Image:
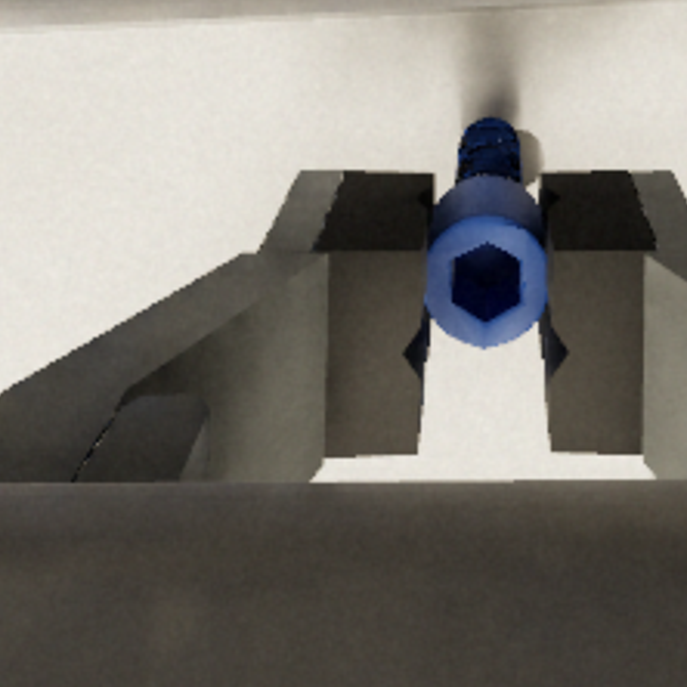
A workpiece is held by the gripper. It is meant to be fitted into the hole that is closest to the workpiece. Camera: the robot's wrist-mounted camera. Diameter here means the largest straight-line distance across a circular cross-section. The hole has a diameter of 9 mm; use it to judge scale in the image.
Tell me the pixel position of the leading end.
[489, 146]

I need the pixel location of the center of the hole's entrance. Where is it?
[513, 161]

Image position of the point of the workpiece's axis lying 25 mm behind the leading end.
[486, 260]

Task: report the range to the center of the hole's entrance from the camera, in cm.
11.5 cm

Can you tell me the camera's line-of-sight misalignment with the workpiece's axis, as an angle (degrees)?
24°

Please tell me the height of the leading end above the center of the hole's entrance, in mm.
2.1 mm

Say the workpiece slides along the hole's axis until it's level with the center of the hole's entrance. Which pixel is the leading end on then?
[487, 137]

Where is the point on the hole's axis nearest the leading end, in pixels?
[515, 170]

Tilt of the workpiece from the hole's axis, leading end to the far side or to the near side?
far side

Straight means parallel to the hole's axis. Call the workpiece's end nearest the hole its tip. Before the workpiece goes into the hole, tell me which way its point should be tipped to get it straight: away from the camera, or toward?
Toward

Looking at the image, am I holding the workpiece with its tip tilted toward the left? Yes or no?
No

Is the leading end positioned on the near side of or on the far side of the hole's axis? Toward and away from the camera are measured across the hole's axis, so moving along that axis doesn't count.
near side

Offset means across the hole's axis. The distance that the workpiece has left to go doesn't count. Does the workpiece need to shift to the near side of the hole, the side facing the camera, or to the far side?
far
